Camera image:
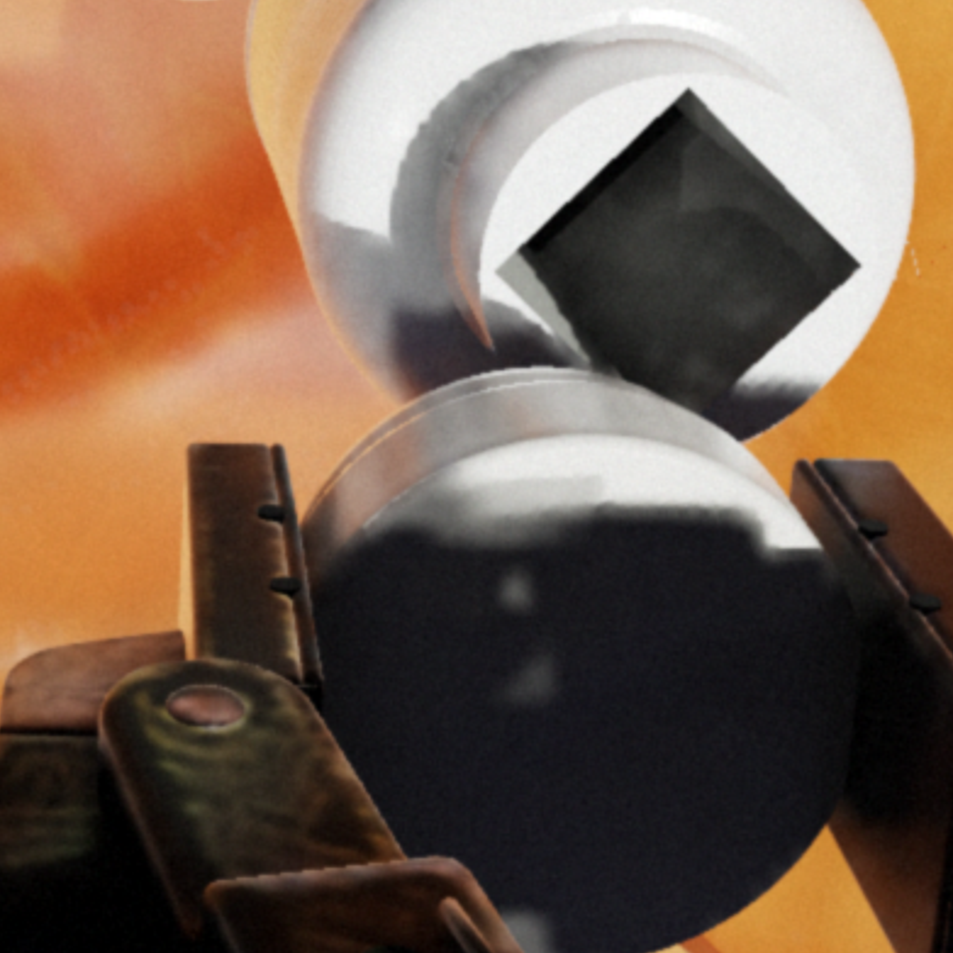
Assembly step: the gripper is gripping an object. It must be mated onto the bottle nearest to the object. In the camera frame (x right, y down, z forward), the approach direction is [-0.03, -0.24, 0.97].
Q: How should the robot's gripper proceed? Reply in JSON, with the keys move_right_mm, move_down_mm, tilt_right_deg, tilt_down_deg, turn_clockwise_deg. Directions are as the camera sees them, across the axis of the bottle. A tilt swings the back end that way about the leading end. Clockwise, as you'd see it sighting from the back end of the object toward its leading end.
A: {"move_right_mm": 14.8, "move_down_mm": -19.4, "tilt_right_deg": 1, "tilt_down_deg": -1, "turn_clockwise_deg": 0}
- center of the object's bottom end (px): (530, 599)
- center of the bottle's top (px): (678, 269)
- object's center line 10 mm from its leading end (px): (555, 664)
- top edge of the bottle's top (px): (689, 71)
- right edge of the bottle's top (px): (878, 267)
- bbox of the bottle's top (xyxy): [478, 71, 876, 457]
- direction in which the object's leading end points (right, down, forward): [-0.01, -0.26, 0.97]
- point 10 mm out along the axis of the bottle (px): (712, 307)
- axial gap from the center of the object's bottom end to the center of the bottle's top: 19.1 mm
